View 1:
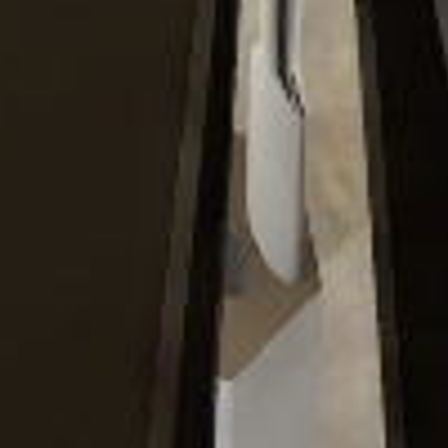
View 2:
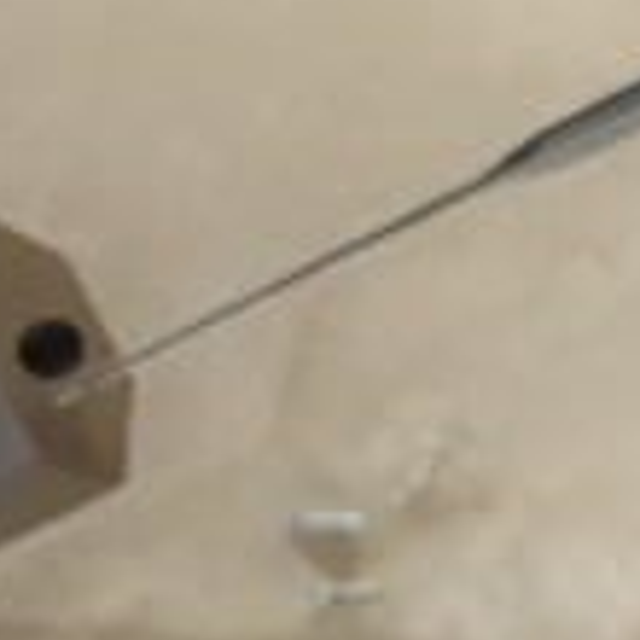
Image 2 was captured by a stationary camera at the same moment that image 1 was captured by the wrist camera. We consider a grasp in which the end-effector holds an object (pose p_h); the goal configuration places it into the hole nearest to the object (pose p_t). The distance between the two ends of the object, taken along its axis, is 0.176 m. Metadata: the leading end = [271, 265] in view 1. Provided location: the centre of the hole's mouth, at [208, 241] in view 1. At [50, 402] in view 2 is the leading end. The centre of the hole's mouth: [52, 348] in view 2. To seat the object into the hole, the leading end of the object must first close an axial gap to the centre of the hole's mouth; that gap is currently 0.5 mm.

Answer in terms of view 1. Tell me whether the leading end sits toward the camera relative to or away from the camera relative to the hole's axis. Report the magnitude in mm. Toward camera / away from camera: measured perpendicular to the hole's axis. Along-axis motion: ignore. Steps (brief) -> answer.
View 1: leading end at [271, 265], hole at [208, 241]
View 2: leading end at [50, 402], hole at [52, 348]
Let g be the gap along the axis, d the offset away from view 1's camera, and s the offset to the right in view 1
s ≈ 4.9 mm
In view 1 it looks -1.6 mm out along the axis: 0.37 g + 0.93 d - 0.03 s = -1.6
In view 2 it looks -1.6 mm out along the axis: 0.89 g + 0.36 d - 0.29 s = -1.6
Solving: g = 0.5 mm, d = -1.8 mm
=> Toward, 1.8 mm
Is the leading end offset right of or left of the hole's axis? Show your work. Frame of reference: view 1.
Leading end at [271, 265], hole at [208, 241]
Gap along the axis ≈ 0.5 mm
Pushed straight in, it lands at [271, 268]
Its miss has a component of 63.1 px right
Scale that way ≈ 12.85 px/mm
Offset = 63.1 / 12.85 = 4.9 mm
=> Right
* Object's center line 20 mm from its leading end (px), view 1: [276, 141]
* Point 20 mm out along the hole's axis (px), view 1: [205, 116]
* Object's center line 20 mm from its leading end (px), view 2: [341, 251]
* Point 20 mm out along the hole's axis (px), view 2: [330, 199]
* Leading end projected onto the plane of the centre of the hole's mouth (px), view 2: [43, 406]
